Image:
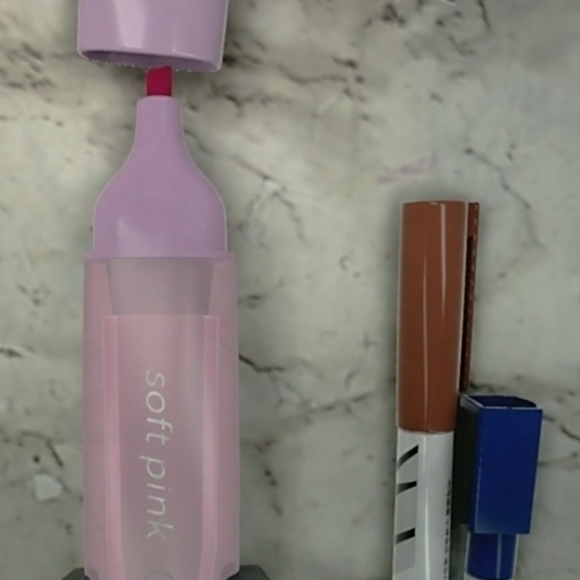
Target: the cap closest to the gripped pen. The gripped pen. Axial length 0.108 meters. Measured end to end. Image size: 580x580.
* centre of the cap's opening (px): (150,60)
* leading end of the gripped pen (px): (159,65)
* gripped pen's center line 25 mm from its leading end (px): (160,222)
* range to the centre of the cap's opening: 15.2 cm
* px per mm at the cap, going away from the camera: 1.0
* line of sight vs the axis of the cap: 82°
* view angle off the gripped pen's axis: 72°
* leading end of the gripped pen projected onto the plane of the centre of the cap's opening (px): (159,57)
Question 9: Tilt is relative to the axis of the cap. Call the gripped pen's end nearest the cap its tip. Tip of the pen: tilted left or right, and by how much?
Left by 5°
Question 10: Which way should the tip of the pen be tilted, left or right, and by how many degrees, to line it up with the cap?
Right, 5 degrees
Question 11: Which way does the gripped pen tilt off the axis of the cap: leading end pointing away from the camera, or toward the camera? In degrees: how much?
10° away
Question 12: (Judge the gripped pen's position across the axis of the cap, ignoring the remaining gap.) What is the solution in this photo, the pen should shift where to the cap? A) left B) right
A
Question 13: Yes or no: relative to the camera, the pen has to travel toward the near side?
No
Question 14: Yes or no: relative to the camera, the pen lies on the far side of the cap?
No
